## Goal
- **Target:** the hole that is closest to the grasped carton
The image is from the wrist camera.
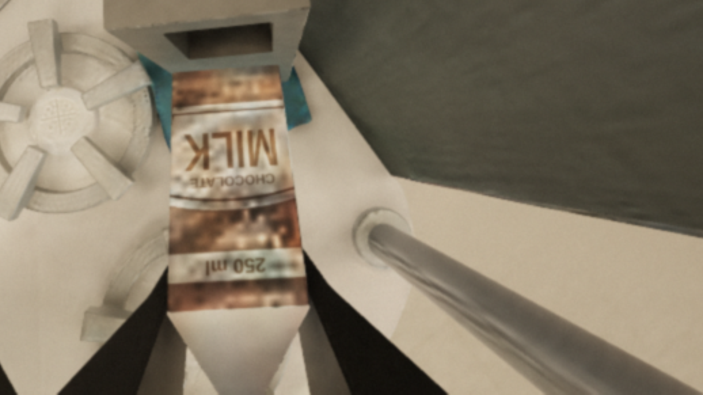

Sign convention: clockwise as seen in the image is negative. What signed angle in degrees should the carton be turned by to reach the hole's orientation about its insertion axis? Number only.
4
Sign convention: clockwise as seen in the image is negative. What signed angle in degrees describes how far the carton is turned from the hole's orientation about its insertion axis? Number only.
-4
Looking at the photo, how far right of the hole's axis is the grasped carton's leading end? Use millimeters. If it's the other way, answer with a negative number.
+0.6
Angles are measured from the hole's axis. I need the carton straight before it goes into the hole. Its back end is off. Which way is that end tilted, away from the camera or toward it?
Toward the camera.
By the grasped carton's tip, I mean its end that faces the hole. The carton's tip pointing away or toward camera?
away
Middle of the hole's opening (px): [224, 43]
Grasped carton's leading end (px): [228, 91]
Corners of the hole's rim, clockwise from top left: [162, 33], [273, 21], [272, 51], [189, 59]
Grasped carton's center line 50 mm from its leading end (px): [236, 224]
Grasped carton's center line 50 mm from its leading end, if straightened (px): [237, 220]
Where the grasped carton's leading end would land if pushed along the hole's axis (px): [225, 45]
